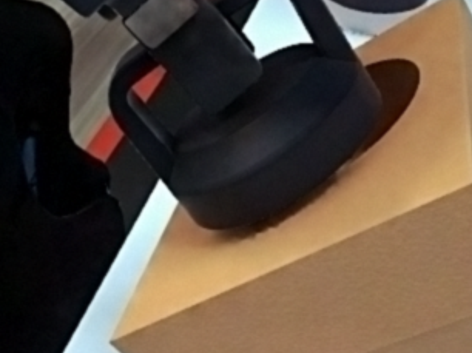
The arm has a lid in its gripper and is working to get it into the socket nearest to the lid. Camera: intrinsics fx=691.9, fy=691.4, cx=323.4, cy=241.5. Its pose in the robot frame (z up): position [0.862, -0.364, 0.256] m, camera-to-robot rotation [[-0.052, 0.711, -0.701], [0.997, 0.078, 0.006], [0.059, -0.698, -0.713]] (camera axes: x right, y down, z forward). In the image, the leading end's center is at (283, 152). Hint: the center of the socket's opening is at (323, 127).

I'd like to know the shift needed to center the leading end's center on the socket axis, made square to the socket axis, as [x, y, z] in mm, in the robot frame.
[-13.7, 10.1, 5.4]
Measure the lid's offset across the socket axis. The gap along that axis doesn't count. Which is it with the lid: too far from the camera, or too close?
Too close to the camera, 8 mm.
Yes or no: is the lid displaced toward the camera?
Yes
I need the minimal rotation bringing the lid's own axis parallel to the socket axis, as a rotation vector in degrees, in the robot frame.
[3, 0, 0]
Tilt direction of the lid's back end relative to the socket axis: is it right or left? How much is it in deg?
Right, 2°
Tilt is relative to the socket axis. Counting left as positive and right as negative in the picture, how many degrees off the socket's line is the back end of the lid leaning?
-2°
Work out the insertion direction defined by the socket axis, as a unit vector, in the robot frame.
[0.13, 0.60, -0.79]
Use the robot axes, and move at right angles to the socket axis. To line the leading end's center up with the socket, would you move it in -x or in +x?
-x
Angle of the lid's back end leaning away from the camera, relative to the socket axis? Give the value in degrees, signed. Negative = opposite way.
-1
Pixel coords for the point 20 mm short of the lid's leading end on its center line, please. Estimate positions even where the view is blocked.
(250, 105)
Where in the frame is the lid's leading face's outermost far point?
(264, 121)
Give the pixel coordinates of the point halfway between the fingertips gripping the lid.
(237, 78)
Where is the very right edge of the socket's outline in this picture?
(411, 61)
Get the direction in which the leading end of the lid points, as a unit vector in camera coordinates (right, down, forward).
[0.51, 0.70, 0.49]
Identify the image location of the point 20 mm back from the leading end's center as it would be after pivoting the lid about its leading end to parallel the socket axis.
(247, 106)
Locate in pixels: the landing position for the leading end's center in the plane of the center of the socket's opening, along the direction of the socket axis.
(290, 162)
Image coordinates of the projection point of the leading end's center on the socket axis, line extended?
(316, 118)
